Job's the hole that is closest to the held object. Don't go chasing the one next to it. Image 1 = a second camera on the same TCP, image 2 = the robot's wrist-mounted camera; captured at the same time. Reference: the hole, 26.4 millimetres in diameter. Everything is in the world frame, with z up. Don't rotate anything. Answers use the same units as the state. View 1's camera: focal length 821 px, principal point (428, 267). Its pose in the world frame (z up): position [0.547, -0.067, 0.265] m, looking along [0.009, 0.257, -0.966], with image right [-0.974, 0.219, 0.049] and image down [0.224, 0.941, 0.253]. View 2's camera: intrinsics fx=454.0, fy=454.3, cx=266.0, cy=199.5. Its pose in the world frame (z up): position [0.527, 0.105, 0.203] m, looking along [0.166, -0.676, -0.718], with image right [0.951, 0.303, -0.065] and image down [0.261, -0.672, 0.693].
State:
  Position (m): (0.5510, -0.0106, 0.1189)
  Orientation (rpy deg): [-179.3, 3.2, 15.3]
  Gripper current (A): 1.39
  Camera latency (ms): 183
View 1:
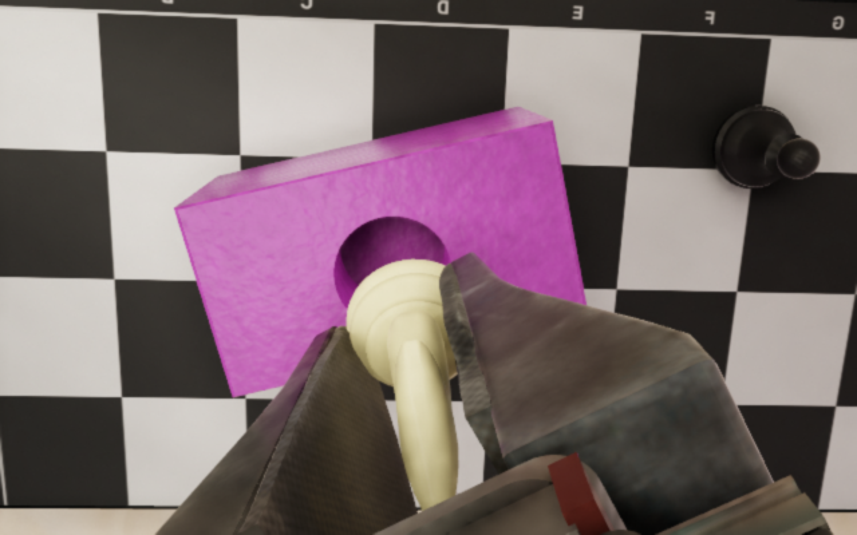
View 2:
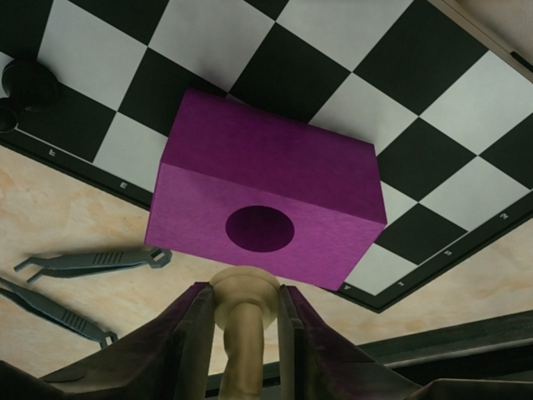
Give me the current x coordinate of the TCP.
0.5510 m
